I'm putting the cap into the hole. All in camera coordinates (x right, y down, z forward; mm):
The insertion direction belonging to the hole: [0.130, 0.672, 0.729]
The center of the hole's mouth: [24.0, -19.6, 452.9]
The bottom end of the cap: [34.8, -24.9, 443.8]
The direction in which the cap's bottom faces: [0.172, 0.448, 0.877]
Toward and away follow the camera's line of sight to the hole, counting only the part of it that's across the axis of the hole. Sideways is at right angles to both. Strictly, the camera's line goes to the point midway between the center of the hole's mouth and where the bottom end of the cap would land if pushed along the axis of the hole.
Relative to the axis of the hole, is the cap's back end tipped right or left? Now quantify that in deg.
Left, 3 deg
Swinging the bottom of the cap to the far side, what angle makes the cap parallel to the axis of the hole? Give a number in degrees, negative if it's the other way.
-15
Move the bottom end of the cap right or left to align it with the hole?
Left
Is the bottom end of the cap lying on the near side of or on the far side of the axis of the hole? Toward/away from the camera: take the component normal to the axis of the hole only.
Near side
